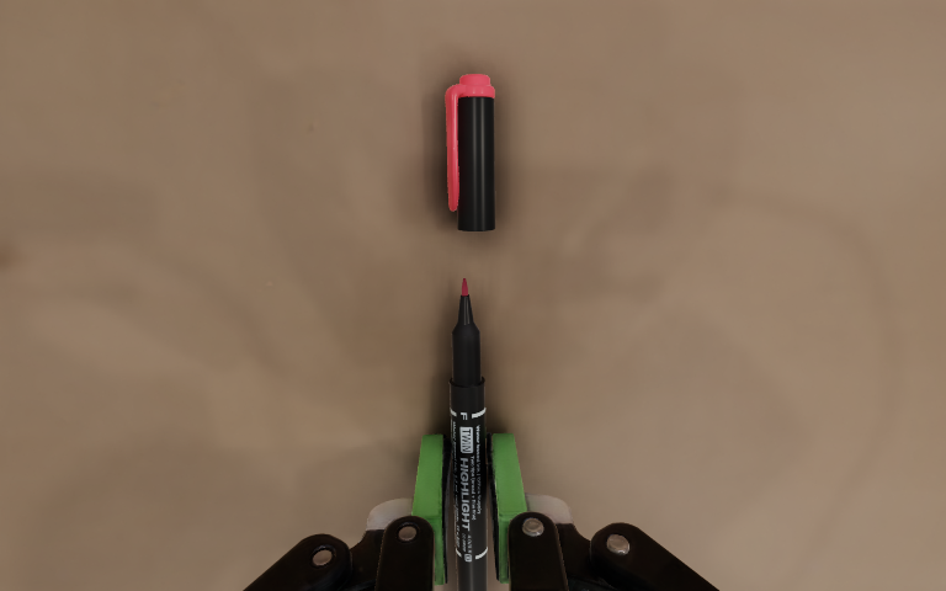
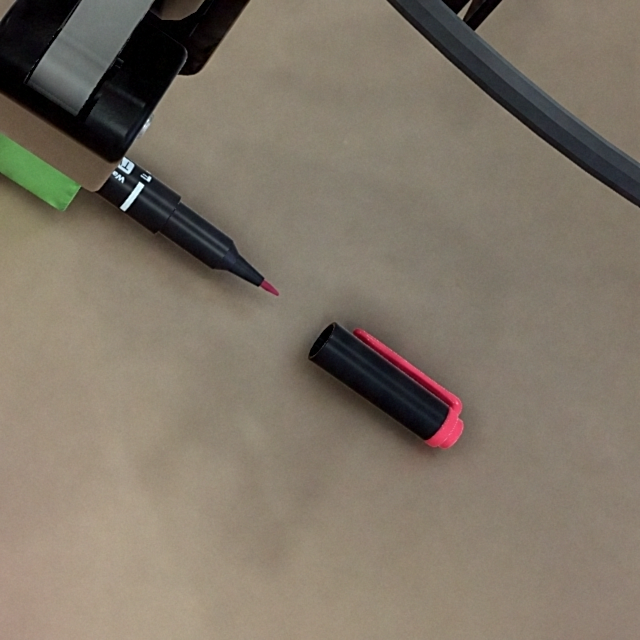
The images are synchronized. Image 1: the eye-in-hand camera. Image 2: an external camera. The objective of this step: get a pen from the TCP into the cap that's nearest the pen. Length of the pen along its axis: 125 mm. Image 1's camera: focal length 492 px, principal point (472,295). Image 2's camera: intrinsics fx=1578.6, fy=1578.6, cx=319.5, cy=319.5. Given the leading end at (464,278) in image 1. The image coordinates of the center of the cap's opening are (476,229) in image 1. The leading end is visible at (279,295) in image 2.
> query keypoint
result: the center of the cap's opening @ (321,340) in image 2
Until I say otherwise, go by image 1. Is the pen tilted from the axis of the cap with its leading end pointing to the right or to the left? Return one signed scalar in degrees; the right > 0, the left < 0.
-1

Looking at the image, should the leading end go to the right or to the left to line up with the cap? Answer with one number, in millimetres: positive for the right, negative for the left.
+3.6

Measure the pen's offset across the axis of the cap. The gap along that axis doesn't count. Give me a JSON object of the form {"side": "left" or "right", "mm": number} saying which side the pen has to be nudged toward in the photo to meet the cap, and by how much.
{"side": "right", "mm": 3.6}

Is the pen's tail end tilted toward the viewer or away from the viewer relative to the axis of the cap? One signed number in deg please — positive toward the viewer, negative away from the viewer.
0

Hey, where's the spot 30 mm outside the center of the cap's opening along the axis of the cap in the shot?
(477,331)

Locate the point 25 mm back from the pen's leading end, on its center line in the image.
(466,359)

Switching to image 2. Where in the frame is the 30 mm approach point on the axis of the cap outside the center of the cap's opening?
(217,265)

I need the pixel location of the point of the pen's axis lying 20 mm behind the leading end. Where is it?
(209,245)

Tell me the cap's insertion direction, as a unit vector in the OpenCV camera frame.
[0.79, 0.57, 0.21]

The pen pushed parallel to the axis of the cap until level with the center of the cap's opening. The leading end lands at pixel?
(326,329)

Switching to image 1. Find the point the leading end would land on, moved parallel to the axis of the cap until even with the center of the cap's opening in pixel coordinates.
(463,229)
